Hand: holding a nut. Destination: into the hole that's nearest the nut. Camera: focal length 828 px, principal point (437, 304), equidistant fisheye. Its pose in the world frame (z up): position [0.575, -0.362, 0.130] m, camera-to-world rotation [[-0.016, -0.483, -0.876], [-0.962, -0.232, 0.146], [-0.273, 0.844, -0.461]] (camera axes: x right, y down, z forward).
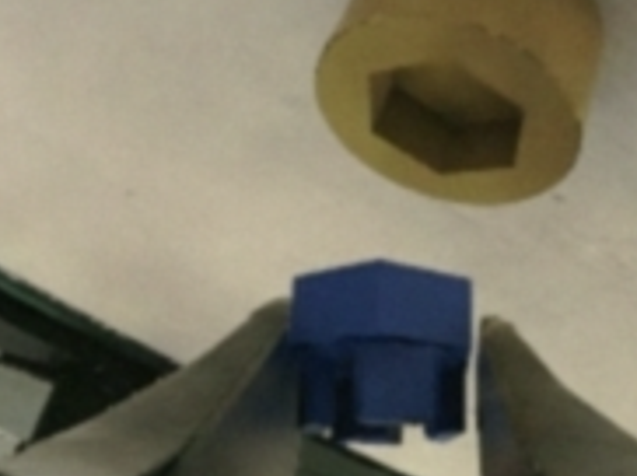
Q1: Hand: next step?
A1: Swing the nut's tail end 17° left and 7° towards the camera, pivoting on its leading end. Move the nut 0.7 mm left and 2.2 mm towards the camera. Then push it straight in.
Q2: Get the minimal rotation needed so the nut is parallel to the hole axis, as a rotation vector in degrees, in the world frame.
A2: [-15, 11, 0]
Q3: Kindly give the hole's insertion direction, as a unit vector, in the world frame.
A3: [0.00, 0.00, -1.00]
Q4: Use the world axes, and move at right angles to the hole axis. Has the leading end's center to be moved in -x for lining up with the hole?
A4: No
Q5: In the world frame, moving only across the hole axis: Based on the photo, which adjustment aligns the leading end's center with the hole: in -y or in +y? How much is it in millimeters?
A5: 0.1 mm +y
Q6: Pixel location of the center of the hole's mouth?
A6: (443, 121)
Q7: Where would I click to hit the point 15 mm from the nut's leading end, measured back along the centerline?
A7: (381, 379)
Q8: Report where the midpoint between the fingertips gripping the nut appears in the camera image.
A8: (385, 298)
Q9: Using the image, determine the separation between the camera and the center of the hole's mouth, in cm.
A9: 16.0 cm
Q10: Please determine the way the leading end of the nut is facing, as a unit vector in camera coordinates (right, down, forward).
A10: [0.01, -0.95, 0.31]
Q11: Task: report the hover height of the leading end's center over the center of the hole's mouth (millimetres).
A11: 37.9
